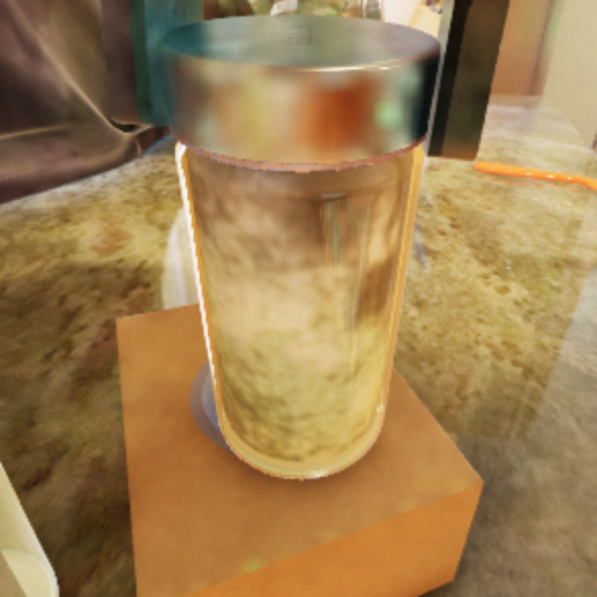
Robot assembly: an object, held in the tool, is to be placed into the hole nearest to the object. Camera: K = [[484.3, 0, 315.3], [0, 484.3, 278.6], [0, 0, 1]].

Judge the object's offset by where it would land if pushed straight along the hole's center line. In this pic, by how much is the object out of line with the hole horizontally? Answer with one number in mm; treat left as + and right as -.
-5.4 mm

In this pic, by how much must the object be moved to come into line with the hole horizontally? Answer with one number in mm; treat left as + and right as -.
+5.4 mm

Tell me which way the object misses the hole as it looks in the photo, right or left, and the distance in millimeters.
Right, 5.4 millimeters

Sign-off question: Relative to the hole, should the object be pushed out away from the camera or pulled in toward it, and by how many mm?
Out away from the camera, 12.9 mm

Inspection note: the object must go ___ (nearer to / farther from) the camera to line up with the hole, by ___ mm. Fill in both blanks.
Farther from, 12.9 mm

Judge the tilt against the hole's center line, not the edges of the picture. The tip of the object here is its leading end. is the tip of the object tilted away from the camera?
yes

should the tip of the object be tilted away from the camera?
no

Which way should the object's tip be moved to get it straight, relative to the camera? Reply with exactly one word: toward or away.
toward
